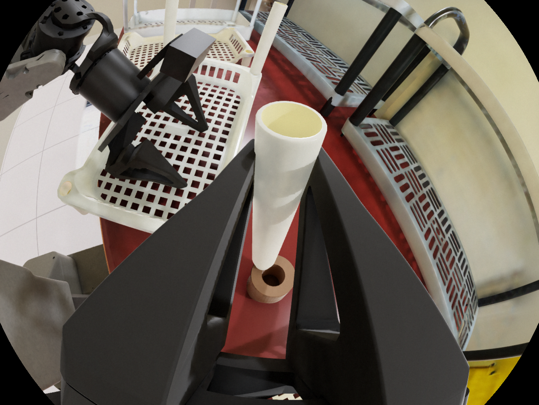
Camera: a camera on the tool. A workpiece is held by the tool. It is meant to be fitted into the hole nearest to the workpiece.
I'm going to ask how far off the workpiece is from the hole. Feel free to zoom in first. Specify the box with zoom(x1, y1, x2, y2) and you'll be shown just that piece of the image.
zoom(220, 200, 320, 300)
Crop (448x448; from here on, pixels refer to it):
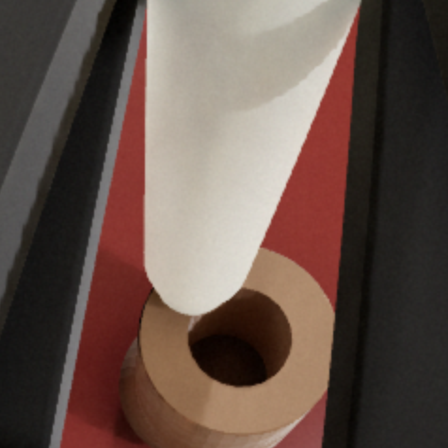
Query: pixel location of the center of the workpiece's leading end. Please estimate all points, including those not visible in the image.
(192, 278)
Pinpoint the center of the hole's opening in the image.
(240, 336)
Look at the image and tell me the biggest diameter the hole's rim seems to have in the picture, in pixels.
105
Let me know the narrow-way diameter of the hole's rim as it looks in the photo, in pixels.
99
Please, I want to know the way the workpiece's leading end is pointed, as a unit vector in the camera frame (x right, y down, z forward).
[-0.08, 0.53, 0.85]
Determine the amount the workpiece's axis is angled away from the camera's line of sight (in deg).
15.3
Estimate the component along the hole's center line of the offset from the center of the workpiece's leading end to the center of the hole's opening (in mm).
2
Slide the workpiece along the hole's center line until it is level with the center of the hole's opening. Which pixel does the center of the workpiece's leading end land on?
(191, 282)
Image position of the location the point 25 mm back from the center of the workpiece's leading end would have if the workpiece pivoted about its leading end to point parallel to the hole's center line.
(203, 229)
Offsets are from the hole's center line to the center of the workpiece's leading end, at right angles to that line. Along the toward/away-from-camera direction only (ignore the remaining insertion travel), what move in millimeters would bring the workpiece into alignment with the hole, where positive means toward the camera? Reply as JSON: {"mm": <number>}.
{"mm": 8}
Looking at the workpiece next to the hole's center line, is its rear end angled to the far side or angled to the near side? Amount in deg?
4.9° to the near side
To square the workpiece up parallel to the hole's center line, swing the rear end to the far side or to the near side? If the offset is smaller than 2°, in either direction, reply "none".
far side
